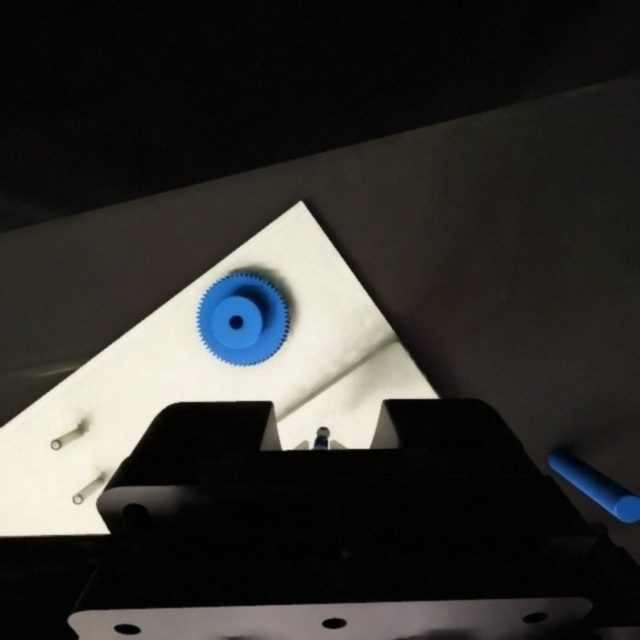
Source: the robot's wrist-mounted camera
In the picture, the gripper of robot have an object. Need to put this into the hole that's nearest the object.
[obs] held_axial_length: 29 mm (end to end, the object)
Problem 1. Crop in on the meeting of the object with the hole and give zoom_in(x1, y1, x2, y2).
zoom_in(260, 380, 360, 480)
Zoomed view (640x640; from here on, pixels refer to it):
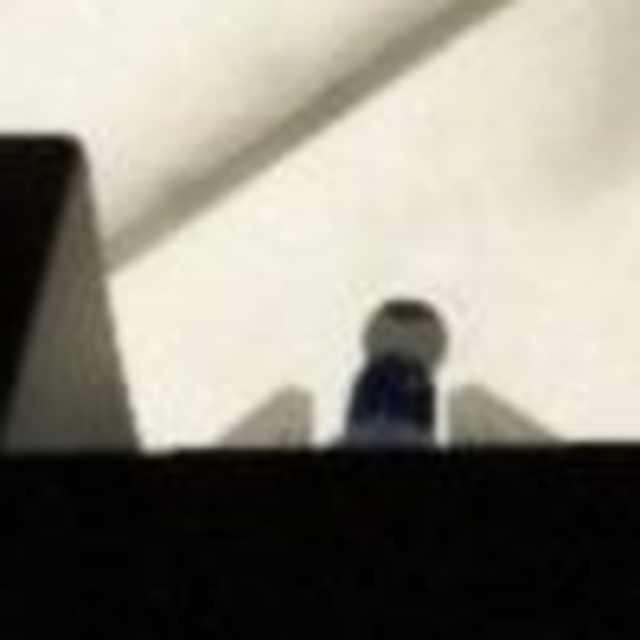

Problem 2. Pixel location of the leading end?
[393, 395]

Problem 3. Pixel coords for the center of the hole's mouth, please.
[405, 340]

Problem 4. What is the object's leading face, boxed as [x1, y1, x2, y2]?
[349, 351, 437, 440]

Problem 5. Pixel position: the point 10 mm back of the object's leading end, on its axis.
[389, 441]

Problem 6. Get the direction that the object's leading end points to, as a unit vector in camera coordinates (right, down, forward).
[0.04, 0.02, 1.00]

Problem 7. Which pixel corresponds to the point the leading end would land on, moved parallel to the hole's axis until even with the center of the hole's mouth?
[401, 302]

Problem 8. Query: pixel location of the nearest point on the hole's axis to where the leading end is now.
[397, 438]

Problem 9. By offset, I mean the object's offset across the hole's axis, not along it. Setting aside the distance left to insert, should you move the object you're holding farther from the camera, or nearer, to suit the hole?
Farther

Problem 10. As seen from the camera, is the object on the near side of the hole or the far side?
near

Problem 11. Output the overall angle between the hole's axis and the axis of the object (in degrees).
5
